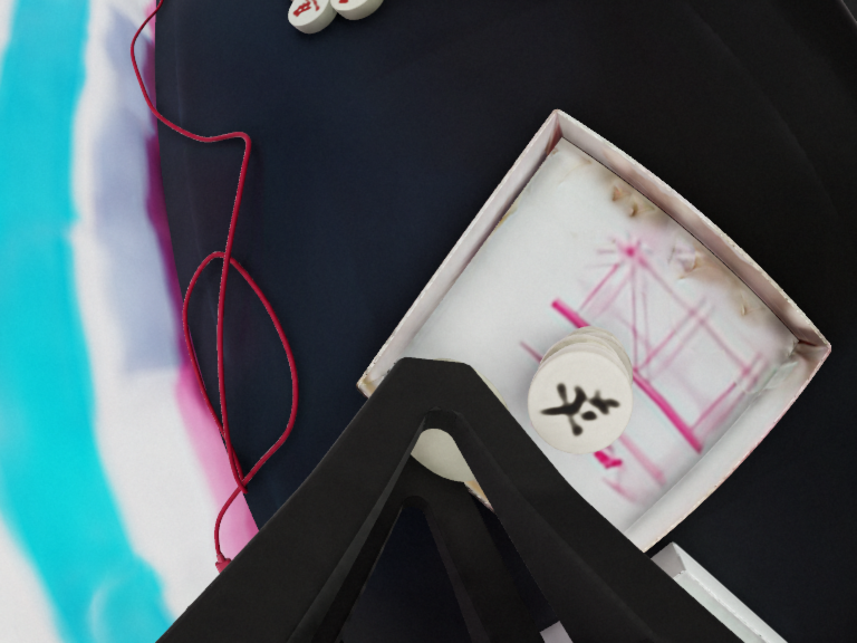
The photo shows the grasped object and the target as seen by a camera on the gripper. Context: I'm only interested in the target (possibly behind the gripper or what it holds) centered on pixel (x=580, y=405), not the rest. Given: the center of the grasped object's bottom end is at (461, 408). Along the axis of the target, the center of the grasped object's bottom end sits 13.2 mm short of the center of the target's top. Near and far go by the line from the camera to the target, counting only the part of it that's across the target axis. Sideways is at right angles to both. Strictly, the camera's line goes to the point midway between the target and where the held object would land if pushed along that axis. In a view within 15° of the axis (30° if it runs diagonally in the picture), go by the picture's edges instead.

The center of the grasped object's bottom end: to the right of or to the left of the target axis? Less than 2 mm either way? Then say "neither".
Left
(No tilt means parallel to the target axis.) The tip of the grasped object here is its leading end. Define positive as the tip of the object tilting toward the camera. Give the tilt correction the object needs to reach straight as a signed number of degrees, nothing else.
-26
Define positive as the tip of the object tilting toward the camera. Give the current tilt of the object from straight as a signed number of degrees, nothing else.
26
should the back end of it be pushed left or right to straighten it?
right
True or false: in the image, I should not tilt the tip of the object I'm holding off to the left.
False
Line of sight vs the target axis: 17°
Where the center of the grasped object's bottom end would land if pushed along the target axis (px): (477, 393)
